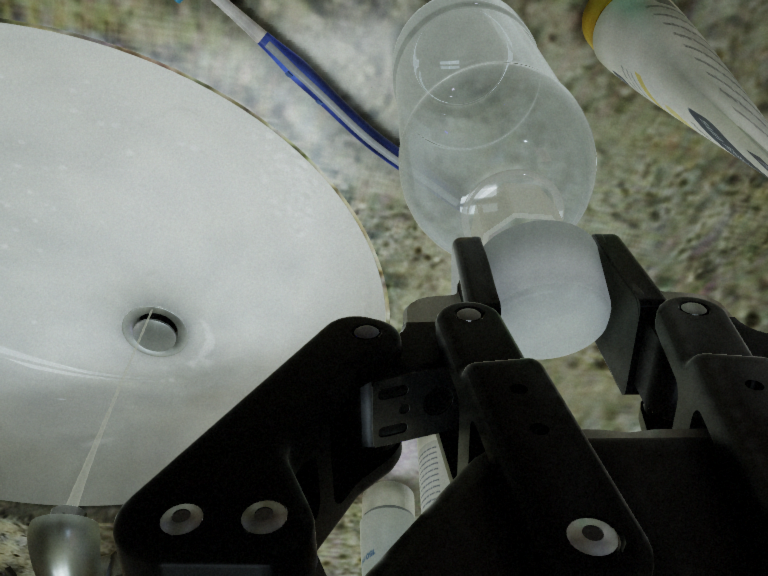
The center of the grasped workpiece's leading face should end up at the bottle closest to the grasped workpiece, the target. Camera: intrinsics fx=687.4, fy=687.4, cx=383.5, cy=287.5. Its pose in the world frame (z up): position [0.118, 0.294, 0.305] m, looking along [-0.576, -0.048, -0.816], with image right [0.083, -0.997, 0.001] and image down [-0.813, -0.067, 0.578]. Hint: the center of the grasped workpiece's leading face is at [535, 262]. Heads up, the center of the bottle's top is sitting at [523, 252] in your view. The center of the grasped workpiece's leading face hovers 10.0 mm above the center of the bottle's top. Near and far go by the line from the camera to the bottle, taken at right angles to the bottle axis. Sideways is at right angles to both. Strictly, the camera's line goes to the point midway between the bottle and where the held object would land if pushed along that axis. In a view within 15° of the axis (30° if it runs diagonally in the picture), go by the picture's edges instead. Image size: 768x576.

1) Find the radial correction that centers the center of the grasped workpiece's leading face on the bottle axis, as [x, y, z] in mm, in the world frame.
[-3.4, 0.4, 0.0]

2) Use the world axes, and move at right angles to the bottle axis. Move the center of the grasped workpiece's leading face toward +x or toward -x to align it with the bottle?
-x

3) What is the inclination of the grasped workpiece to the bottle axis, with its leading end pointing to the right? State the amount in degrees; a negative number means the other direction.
+5

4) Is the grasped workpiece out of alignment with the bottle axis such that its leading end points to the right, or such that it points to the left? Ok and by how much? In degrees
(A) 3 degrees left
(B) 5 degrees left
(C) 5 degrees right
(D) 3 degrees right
C

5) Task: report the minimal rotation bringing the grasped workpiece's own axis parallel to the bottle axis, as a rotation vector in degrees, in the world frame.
[-1, 15, 0]

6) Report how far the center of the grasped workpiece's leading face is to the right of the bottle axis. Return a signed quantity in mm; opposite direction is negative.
+1.9

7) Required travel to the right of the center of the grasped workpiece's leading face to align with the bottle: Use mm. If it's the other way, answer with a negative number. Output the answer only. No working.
-1.9

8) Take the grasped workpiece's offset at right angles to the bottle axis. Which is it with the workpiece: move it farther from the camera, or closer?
Move it farther from the camera, 2.9 mm.

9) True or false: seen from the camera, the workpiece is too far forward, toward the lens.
True

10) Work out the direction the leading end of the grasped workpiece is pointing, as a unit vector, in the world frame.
[0.26, 0.02, -0.97]

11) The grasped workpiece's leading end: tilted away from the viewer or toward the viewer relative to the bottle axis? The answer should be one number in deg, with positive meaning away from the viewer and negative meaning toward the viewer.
-14

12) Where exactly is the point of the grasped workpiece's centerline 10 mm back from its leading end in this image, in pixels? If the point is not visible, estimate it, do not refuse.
[541, 295]

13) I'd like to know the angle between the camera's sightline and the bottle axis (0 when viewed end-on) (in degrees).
34

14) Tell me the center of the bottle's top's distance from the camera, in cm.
17.7 cm

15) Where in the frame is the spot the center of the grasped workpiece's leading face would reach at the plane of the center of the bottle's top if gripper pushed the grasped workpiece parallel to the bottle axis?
[528, 240]
